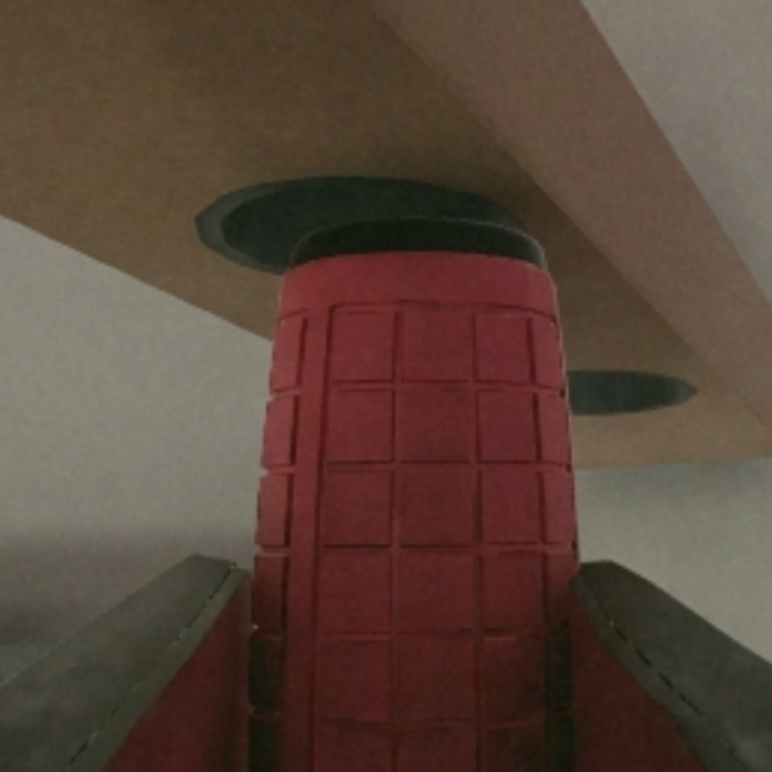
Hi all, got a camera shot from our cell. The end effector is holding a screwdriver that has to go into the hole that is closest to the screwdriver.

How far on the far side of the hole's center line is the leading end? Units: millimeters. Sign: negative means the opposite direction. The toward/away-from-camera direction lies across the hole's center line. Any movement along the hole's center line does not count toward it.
-10.4
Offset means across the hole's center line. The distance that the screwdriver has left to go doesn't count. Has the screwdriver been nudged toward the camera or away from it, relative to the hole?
Toward it
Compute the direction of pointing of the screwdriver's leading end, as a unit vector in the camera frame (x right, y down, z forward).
[-0.01, -0.98, 0.20]
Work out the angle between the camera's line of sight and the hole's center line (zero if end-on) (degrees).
70.9
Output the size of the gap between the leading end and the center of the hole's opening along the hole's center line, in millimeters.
2.9
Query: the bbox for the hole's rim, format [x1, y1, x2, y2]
[220, 185, 504, 279]
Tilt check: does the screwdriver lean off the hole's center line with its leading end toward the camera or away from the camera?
Toward
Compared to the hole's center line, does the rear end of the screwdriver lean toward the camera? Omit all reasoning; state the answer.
No
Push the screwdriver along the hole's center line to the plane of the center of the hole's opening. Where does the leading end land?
(419, 191)
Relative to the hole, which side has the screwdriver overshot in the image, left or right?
Right
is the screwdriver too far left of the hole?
no
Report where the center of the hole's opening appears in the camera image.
(363, 237)
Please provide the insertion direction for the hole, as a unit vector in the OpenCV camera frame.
[0.00, -0.95, 0.32]
